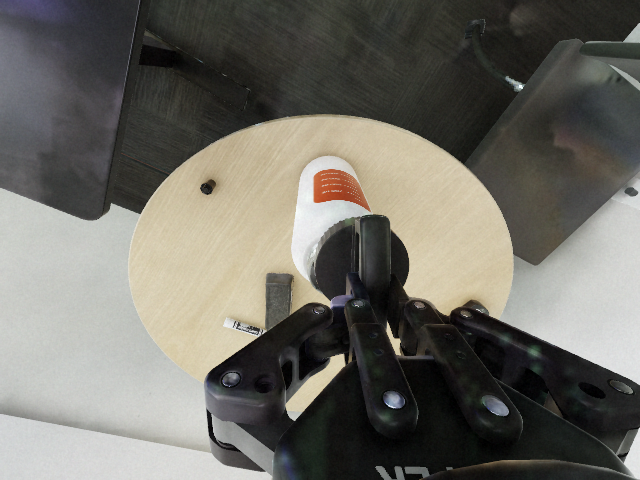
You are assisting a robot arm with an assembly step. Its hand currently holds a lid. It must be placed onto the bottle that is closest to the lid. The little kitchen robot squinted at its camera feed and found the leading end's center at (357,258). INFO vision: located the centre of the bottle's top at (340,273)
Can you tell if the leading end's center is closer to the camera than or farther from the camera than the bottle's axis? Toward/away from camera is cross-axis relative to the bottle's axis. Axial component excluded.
closer

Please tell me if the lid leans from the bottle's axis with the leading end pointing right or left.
left

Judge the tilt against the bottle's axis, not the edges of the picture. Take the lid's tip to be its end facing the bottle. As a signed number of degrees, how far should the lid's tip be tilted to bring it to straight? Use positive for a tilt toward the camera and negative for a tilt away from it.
+13.4°

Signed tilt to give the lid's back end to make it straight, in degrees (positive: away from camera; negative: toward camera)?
+13.4°
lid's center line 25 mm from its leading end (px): (363,271)
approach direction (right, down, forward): [-0.02, -0.51, 0.86]
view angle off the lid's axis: 22.9°
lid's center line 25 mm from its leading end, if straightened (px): (362,279)
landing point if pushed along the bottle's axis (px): (355,250)
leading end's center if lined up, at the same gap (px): (342,283)
